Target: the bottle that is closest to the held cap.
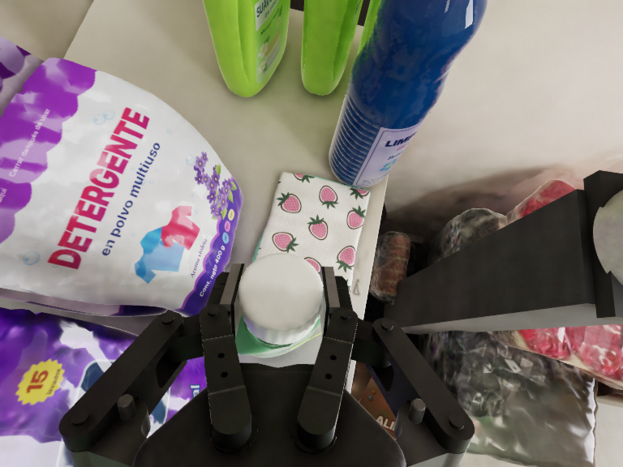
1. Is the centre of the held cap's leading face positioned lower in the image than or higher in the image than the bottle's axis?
higher
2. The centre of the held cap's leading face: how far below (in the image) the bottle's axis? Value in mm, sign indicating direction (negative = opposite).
-3.8
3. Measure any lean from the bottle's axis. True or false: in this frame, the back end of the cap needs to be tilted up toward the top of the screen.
False
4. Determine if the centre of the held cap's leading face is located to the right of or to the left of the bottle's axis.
right
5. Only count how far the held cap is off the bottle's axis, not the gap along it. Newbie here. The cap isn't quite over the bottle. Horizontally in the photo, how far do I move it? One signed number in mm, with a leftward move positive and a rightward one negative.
+3.1 mm
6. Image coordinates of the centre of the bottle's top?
(275,315)
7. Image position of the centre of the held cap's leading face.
(281,307)
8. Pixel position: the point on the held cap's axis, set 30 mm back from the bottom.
(281,291)
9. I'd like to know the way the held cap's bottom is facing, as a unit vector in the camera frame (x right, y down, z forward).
[-0.08, 0.44, 0.89]
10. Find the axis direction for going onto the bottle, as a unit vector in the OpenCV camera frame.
[-0.08, 0.28, 0.96]
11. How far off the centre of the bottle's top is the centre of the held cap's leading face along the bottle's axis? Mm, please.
Hard to tell when looking along the axis: about 0 to 21 mm. A side view would help.
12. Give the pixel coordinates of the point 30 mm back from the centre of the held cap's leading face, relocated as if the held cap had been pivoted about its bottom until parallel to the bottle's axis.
(280,302)
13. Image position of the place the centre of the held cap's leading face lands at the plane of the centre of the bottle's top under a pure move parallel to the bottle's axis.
(281,308)
